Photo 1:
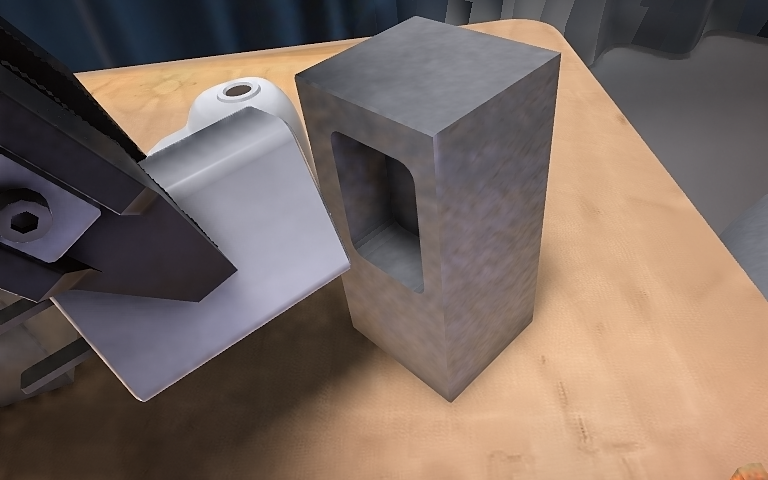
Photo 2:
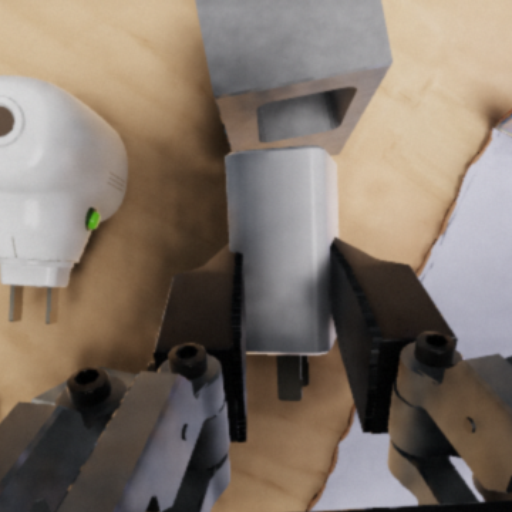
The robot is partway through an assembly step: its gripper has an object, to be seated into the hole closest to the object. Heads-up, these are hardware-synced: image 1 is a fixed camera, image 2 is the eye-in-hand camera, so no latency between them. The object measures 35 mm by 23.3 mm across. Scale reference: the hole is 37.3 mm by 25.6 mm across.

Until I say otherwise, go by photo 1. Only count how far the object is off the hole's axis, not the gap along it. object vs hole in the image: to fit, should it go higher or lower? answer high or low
low

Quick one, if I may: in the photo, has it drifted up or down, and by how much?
Up, 14.2 mm

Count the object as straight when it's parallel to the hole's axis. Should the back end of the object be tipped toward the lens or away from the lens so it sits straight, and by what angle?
Toward the lens, 9.7°

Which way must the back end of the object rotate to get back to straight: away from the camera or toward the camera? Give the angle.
Toward the camera, 9.7°

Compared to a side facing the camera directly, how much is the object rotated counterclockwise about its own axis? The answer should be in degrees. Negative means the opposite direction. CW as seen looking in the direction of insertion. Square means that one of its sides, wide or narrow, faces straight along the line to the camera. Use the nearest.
-24.3

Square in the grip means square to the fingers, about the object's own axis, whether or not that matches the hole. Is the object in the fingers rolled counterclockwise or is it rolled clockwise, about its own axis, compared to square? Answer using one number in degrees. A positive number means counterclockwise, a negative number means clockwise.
14.8

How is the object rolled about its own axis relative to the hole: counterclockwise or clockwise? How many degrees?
Counterclockwise, 13.5°

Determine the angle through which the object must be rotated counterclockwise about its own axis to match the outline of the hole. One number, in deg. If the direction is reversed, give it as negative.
-13.5
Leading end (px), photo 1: (303, 186)
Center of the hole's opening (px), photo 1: (378, 216)
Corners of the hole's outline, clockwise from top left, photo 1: (327, 126), (413, 167), (425, 299), (353, 251)
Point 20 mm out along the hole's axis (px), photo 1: (309, 264)
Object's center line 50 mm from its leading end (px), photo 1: (67, 322)
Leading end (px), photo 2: (285, 157)
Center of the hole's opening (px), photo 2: (302, 118)
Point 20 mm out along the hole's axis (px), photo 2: (316, 189)
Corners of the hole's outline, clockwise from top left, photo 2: (256, 104), (359, 84), (338, 129), (259, 144)
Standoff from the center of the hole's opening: 12.4 mm
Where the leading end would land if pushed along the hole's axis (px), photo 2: (276, 109)
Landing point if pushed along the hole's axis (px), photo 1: (347, 159)
